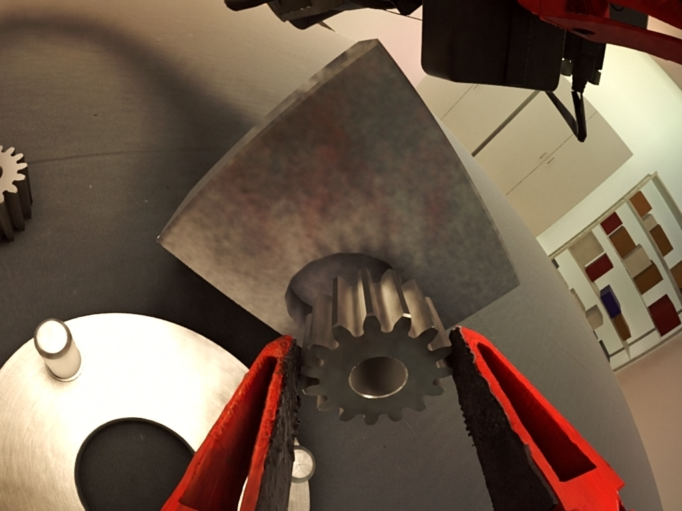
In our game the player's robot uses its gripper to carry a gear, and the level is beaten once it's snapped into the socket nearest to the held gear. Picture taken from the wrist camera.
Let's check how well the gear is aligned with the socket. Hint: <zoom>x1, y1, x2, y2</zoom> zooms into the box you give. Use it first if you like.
<zoom>200, 190, 470, 460</zoom>
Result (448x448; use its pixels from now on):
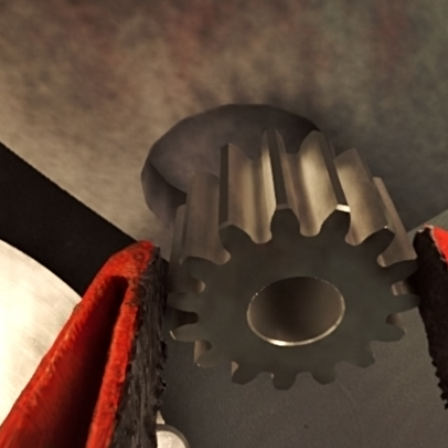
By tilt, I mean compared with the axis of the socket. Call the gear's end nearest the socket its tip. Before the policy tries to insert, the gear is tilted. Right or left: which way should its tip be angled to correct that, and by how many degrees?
Left, 2 degrees
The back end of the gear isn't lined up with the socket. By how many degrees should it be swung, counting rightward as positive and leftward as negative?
+2°
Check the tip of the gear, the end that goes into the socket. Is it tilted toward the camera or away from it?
Away from it
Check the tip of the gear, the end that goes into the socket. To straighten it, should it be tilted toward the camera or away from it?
Toward the camera
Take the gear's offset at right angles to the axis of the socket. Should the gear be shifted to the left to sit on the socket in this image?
Yes
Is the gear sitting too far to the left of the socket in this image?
No
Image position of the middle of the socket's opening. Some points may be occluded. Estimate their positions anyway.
(240, 184)
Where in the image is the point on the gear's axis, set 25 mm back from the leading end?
(295, 311)
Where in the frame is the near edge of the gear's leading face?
(271, 127)
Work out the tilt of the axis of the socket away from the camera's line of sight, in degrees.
45 degrees
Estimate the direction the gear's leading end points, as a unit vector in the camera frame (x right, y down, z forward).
[-0.01, -0.39, 0.92]
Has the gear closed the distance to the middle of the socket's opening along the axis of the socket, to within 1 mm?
No
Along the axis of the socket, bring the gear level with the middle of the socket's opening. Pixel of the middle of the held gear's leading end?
(275, 178)
